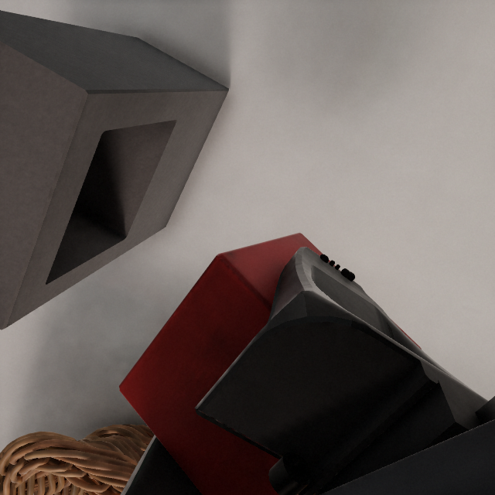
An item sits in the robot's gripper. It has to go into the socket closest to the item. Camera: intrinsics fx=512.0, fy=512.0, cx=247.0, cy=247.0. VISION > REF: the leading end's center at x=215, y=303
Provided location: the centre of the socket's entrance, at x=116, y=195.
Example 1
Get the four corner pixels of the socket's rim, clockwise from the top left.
x=102, y=131, x=177, y=119, x=126, y=238, x=44, y=285
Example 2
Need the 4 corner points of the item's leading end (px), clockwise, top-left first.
x=216, y=251, x=300, y=230, x=214, y=336, x=115, y=388
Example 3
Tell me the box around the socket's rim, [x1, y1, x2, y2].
[44, 119, 177, 285]
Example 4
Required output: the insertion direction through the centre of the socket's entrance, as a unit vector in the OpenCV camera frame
[-0.86, -0.50, 0.08]
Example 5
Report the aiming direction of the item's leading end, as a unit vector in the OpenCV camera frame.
[-0.69, -0.68, 0.27]
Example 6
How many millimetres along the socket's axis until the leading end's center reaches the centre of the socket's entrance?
47.1 mm
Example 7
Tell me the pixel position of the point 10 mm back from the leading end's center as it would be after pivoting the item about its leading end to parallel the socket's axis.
x=245, y=321
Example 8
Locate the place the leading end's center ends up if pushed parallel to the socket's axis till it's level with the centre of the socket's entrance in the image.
x=77, y=220
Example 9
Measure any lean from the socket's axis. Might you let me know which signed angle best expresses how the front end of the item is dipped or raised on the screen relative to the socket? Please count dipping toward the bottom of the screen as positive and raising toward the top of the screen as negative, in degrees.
-14.7°
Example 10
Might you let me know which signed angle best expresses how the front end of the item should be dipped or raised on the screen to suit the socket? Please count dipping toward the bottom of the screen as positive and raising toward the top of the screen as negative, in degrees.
+14.7°
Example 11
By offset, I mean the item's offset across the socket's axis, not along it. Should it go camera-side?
No.
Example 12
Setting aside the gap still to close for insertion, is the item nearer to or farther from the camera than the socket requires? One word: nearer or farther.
nearer
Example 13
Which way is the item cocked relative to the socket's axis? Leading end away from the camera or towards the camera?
away
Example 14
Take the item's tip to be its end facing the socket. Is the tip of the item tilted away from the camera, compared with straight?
Yes
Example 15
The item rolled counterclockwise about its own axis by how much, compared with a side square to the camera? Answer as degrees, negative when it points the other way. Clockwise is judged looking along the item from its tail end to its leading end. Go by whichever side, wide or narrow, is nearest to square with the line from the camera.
+31.7
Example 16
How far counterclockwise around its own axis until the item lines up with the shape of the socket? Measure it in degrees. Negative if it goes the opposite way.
+0.1
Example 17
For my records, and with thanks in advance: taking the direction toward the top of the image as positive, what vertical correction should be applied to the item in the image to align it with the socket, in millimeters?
+12.8 mm
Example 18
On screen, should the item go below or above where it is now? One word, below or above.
above
